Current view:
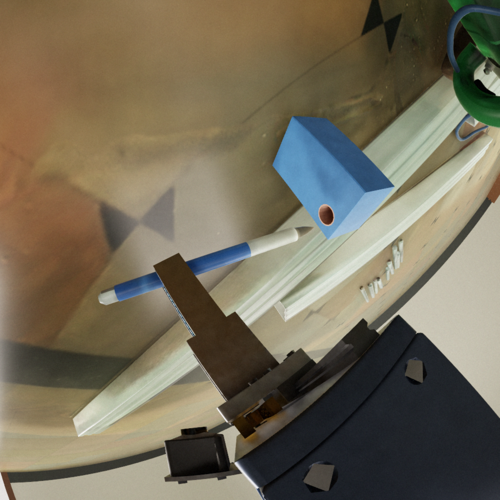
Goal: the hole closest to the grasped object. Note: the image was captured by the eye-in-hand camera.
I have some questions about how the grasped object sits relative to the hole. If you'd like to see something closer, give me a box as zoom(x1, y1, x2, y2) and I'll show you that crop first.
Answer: zoom(280, 160, 380, 260)
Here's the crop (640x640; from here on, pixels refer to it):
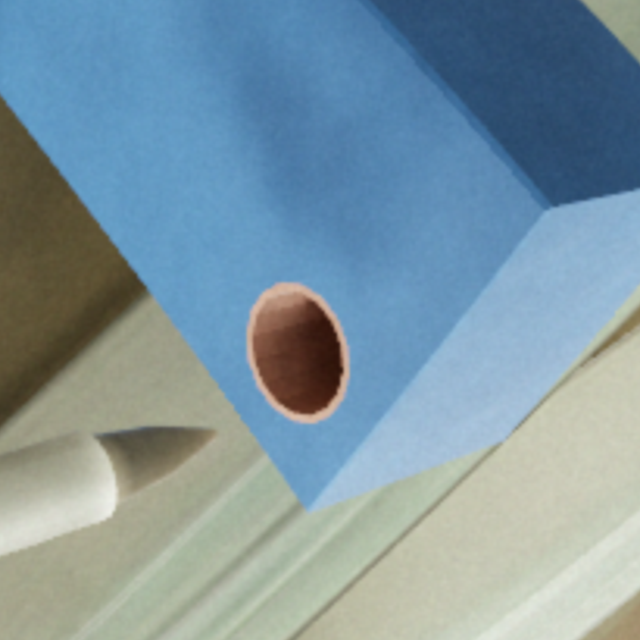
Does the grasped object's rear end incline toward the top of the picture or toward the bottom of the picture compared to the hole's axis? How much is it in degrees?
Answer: down, 1°
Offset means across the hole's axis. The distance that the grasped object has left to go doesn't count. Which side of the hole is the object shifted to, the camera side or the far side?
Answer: The camera side, 3.7 mm.
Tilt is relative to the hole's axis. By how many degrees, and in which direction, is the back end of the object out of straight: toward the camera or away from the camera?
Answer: 8°, away from the camera
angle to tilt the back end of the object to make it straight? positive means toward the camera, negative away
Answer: +8°
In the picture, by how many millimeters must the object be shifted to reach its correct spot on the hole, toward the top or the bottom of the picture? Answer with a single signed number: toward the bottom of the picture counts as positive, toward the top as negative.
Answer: -6.2 mm
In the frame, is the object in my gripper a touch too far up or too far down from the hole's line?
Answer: down
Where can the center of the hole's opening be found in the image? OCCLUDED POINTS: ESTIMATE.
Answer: (296, 353)
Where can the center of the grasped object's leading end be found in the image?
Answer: (215, 433)
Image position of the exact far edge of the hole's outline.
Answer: (255, 366)
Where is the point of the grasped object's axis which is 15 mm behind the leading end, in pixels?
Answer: (105, 470)
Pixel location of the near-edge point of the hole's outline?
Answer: (339, 339)
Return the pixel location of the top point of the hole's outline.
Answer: (278, 292)
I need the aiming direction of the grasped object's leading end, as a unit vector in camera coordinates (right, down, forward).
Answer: [0.90, -0.30, 0.32]
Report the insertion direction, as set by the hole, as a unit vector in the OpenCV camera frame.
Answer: [0.86, -0.27, 0.44]
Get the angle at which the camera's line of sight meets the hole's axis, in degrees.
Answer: 45°
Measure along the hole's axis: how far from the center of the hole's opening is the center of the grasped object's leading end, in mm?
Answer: 19.6 mm
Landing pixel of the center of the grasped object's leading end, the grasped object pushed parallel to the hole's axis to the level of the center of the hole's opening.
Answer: (331, 397)
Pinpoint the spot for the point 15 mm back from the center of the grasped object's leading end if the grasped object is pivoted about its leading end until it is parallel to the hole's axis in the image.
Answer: (114, 464)
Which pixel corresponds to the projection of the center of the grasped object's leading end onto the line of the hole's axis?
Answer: (179, 385)
